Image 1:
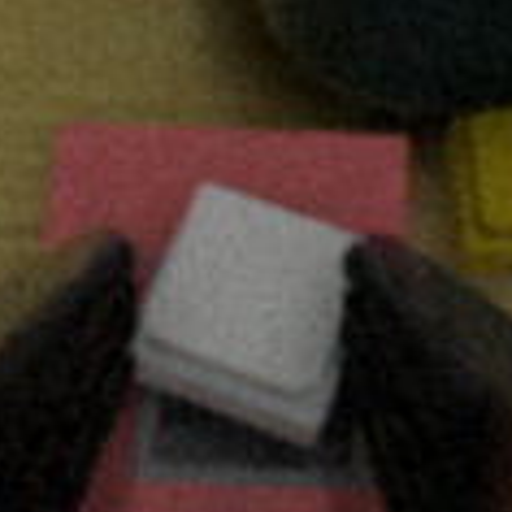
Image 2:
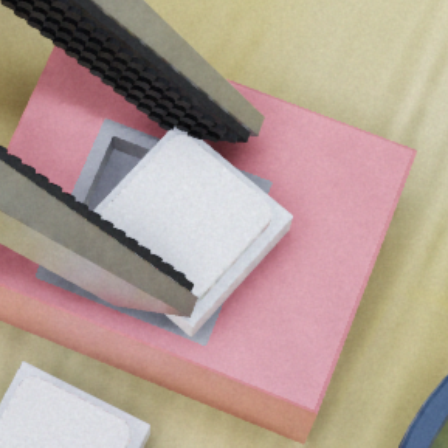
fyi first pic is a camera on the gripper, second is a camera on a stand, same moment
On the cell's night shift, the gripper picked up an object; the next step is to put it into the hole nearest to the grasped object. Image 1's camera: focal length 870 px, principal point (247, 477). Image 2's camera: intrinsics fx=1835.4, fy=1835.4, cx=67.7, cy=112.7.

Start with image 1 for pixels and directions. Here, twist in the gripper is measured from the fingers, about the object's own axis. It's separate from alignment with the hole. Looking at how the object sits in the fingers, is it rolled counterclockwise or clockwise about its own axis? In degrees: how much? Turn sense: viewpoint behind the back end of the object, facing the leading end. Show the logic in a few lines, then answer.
Across its leading end, its midline runs from (166, 293) to (347, 362)
Square in the fingers, that would run from (158, 326) to (353, 329)
So it's rolled about 22° clockwise
Answer: Clockwise, 22 deg
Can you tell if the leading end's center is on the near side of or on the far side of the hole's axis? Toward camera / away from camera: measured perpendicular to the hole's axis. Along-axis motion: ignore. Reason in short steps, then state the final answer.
Image 1: leading end at (256, 327), hole at (259, 369)
Image 2: leading end at (184, 234), hole at (154, 229)
Let g be the gap along the axis, d the offset away from image 1's camera, and s the offset to the right in image 1
s ≈ -0.6 mm
In image 1 it looks 6.6 mm out along the axis: 0.38 g + 0.92 d + 0.01 s = 6.6
In image 2 it looks -0.9 mm out along the axis: 0.3 g - 0.3 d - 0.91 s = -0.9
Solving: g = 1.7 mm, d = 6.5 mm
Answer: Far side
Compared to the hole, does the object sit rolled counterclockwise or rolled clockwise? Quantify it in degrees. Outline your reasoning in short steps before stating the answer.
Across its leading end, its midline runs from (166, 293) to (347, 362)
Matched to the hole, that would run from (158, 322) to (353, 332)
So it's rolled about 20° clockwise
Answer: Clockwise, 20 deg
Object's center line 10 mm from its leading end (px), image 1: (257, 298)
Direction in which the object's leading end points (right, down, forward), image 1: [0.00, 0.27, 0.96]
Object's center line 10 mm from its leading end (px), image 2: (185, 220)
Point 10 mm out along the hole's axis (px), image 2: (154, 214)
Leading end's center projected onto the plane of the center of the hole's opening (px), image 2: (184, 236)
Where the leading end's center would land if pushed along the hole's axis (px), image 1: (256, 332)
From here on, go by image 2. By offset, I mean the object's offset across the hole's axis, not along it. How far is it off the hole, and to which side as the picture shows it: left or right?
6.4 mm to the right
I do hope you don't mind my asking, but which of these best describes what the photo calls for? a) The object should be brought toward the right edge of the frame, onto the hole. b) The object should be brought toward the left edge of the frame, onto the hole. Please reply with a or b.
b
